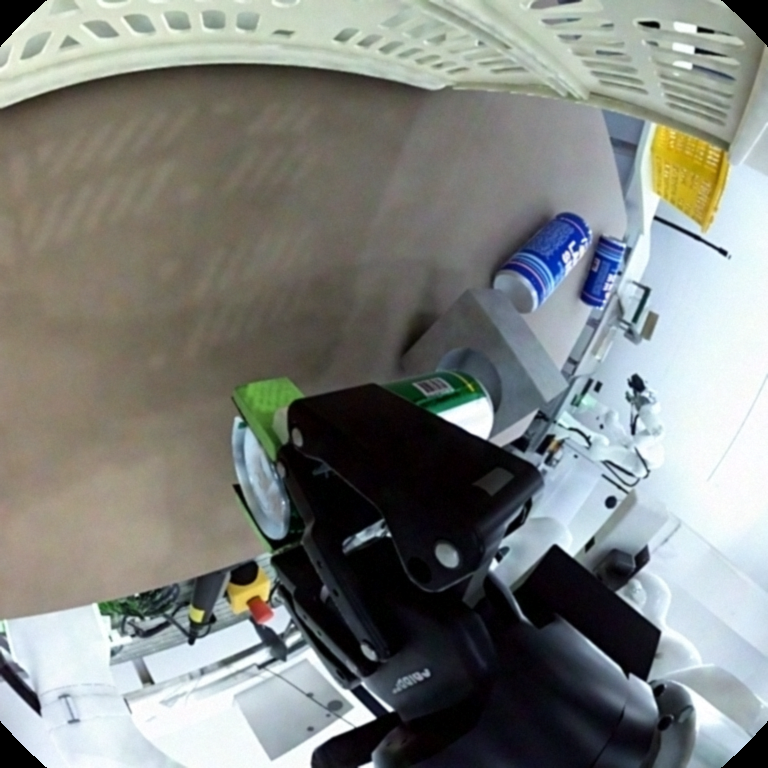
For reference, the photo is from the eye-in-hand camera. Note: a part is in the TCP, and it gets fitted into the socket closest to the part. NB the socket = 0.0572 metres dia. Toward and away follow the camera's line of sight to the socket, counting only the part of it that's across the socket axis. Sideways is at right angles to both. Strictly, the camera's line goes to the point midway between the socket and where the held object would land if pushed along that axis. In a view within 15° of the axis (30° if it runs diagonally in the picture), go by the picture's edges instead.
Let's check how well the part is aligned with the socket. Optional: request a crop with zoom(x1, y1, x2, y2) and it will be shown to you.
zoom(240, 210, 640, 610)
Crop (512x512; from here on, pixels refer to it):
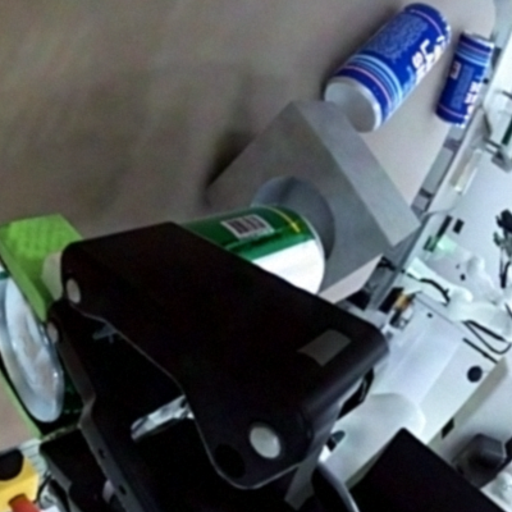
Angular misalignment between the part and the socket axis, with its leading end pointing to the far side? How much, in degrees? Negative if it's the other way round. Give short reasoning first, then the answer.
If it were straight, the part would be seen about 37° from end-on
It's seen about 39° from end-on
Its tail end leans 39 - 37 = 2° to the far side, so its leading end points to the near side
Answer: -2
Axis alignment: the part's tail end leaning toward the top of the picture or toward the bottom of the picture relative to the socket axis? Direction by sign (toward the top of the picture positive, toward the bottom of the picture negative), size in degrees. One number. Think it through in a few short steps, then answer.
Leading end at [283, 255]
50 mm back along its center line: [210, 281]
If it were straight, that would be at [215, 287]
The difference has a component of 7.5 px toward the top of the picture
At about 2.44 px/mm, that's 7.5 / 2.44 = 3.1 mm
Its tail end leans asin(3.1 / 50) = 4° that way, so its leading end points toward the bottom of the picture
Answer: 4
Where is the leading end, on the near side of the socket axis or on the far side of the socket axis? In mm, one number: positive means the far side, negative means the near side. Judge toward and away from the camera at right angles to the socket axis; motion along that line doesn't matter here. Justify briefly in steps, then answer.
Leading end at [283, 255], socket at [289, 227]
Gap along the axis ≈ 31.8 mm
Pushed straight in, it lands at [315, 240]
Its miss has a component of 17.9 px to the near side
Scale that way ≈ 1.5 px/mm
Offset = 17.9 / 1.5 = 11.9 mm
Answer: -11.9
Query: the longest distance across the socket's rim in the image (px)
102
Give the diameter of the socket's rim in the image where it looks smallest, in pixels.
83
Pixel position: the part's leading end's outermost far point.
[250, 269]
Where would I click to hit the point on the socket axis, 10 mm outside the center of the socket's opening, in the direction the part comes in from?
[280, 230]
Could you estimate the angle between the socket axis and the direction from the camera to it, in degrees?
35
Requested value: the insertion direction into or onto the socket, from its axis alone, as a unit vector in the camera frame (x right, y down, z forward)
[0.71, -0.20, 0.68]
